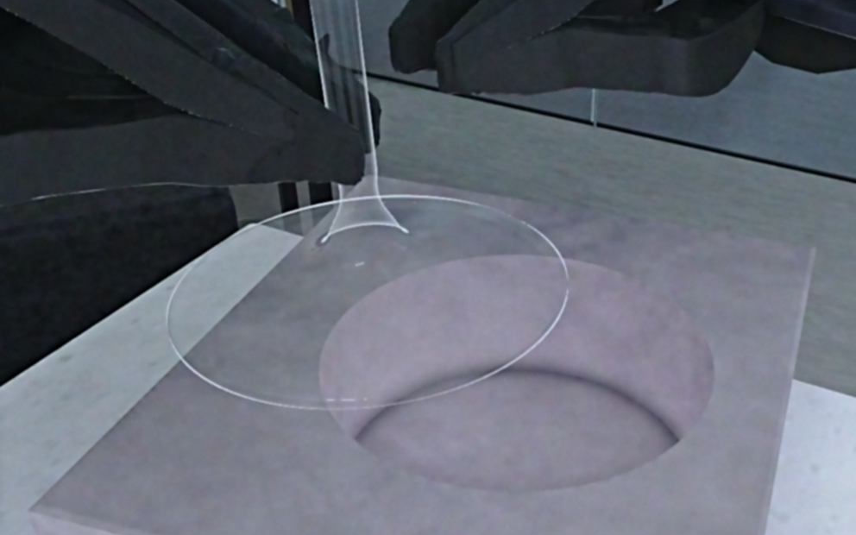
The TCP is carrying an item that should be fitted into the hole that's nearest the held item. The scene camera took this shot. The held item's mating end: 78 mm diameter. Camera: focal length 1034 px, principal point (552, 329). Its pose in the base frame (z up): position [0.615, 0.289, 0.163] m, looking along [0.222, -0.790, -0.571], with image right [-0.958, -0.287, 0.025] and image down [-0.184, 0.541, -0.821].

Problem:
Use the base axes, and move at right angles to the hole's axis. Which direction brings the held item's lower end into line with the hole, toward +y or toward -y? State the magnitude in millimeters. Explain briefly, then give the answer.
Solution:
Move to the right ≈ 28.5 mm, along [-0.92, -0.39, 0.00]
Move away from the viewer ≈ -9.0 mm, along [0.39, -0.92, 0.00]
y: 28.5 × -0.39 + -9.0 × -0.92 = -2.8 mm
So: -y, 2.8 mm

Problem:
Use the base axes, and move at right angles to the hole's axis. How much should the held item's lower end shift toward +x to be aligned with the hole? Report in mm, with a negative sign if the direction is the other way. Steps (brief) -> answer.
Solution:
Move to the right ≈ 28.5 mm, along [-0.92, -0.39, 0.00]
Move away from the viewer ≈ -9.0 mm, along [0.39, -0.92, 0.00]
x: 28.5 × -0.92 + -9.0 × 0.39 = -29.7 mm
So: -29.7

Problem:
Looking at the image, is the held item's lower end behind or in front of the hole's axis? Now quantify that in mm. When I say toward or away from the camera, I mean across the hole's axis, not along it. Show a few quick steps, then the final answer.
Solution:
Lower end at (372, 293), hole at (518, 354)
Gap along the axis ≈ 10.2 mm
Pushed straight in, it lands at (376, 335)
Its miss has a component of 25.7 px away from the viewer
Scale that way ≈ 2.87 px/mm
Offset = 25.7 / 2.87 = 9.0 mm
So: Behind, 9.0 mm

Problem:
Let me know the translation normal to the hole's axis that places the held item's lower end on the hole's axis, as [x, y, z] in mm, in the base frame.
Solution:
[-29.7, -2.8, 0.0]

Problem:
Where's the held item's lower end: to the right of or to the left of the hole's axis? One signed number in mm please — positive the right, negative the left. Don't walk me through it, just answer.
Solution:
-28.5

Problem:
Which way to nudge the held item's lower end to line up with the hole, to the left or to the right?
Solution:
Right

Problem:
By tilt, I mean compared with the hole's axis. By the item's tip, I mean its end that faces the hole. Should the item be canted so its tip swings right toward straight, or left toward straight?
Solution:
Left

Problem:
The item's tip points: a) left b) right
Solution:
b

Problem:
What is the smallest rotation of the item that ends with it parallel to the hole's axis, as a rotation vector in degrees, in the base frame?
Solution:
[0, -3, 0]

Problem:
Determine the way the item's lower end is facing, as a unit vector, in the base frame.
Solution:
[-0.05, 0.00, -1.00]

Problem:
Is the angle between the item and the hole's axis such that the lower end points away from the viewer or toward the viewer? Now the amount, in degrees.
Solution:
Toward, 1 deg

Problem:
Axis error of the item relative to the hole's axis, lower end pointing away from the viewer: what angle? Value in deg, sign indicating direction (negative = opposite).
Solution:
-1
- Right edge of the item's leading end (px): (566, 278)
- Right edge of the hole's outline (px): (709, 346)
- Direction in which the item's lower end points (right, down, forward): [0.02, 0.83, 0.56]
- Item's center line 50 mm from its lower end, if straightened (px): (351, 49)
